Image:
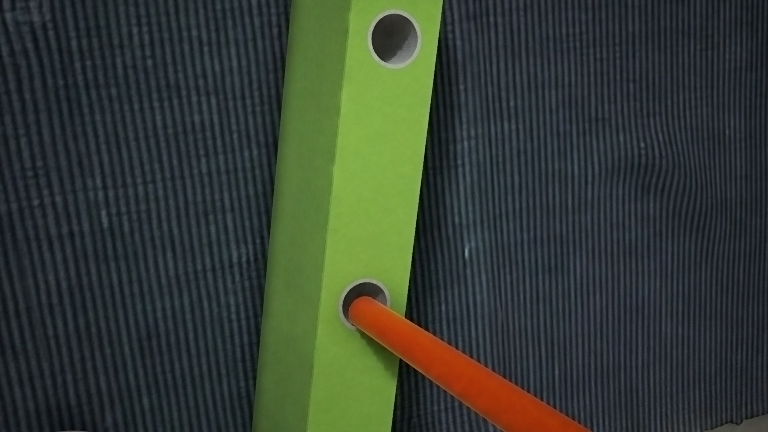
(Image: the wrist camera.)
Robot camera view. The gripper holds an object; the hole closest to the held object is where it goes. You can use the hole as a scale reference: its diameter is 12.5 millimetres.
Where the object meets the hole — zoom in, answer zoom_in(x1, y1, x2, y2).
zoom_in(300, 250, 410, 360)
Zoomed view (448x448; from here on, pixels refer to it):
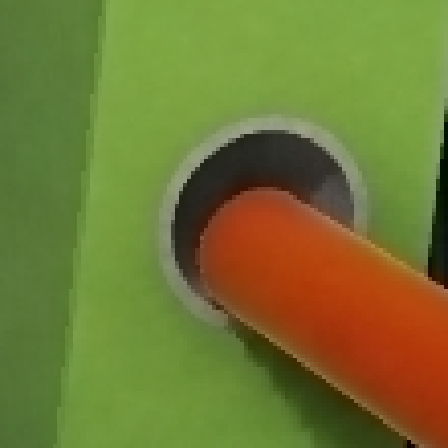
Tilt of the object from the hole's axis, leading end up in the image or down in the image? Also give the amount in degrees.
1 deg down
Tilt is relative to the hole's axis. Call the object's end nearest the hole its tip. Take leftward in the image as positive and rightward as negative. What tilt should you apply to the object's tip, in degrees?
-4°
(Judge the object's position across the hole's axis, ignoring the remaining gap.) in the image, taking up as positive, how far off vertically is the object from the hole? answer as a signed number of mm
-1.3 mm
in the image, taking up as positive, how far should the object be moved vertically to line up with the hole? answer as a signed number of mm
+1.3 mm
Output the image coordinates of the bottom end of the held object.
(256, 250)
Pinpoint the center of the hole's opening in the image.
(264, 224)
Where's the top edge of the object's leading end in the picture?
(255, 187)
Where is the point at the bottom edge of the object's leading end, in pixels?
(256, 312)
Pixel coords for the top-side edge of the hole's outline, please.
(263, 131)
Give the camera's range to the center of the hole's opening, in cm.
21.3 cm
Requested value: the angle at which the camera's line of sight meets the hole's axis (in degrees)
26
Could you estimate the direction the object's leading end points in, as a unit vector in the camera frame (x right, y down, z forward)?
[-0.43, -0.16, 0.89]
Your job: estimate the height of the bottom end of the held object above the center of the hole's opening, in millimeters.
1.1
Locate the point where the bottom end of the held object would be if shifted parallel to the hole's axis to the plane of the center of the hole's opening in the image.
(250, 245)
